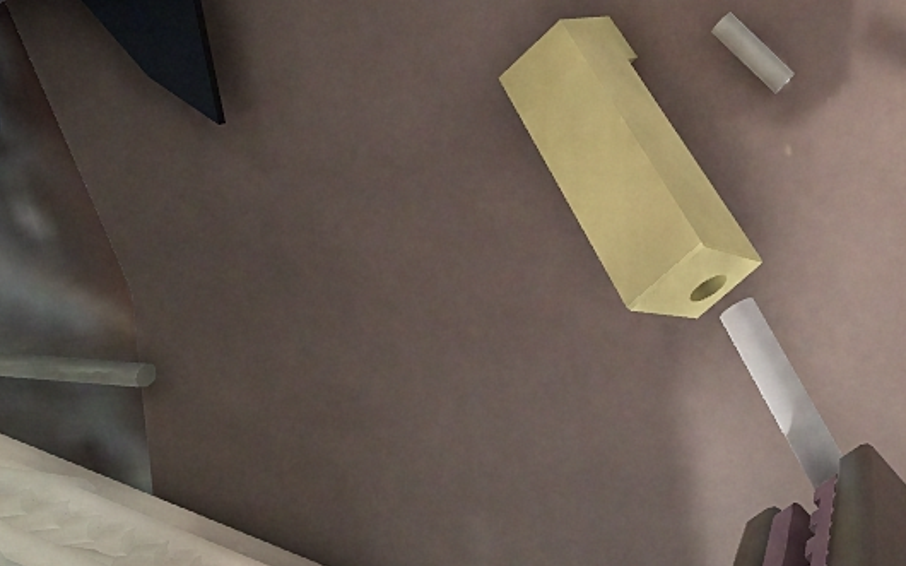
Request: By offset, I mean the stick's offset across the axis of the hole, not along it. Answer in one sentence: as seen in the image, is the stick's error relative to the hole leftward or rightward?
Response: Its error is rightward.

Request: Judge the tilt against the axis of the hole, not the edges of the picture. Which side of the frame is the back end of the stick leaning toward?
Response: Left

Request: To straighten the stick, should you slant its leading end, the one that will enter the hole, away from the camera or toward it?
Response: away

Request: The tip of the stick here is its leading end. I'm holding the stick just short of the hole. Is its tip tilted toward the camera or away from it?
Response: Toward the camera.

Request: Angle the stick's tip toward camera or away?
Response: away

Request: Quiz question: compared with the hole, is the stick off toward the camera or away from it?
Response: Toward it
